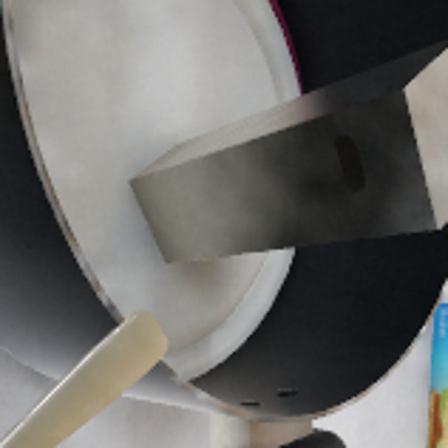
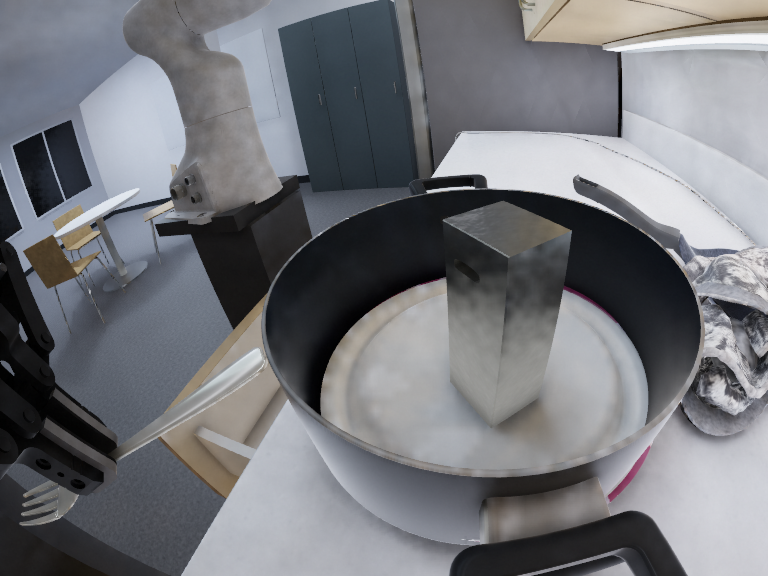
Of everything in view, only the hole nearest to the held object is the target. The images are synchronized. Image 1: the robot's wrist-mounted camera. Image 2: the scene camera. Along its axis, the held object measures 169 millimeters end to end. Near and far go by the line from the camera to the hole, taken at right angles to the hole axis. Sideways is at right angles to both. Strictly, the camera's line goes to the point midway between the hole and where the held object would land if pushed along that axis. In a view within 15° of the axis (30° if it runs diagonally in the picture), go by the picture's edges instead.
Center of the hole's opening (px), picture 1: (351, 163)
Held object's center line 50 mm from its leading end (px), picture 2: (166, 421)
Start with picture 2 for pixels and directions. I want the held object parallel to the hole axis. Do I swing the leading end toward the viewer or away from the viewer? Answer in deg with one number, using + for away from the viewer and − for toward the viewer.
2
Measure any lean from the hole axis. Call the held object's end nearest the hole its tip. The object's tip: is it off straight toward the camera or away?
Toward, by 2°.
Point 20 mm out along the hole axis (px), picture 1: (316, 196)
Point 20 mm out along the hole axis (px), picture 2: (426, 286)
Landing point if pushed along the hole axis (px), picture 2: (463, 274)
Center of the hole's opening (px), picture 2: (466, 270)
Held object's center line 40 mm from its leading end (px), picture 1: (37, 436)
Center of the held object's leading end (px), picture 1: (158, 327)
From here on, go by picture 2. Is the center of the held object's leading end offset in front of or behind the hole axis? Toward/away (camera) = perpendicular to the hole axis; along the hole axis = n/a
Behind
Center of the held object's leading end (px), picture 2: (263, 354)
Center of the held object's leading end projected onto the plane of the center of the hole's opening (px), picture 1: (338, 159)
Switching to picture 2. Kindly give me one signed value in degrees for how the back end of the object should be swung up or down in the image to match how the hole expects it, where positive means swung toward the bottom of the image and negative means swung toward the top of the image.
-12°
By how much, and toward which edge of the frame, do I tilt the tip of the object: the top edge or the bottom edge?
12° toward the bottom edge
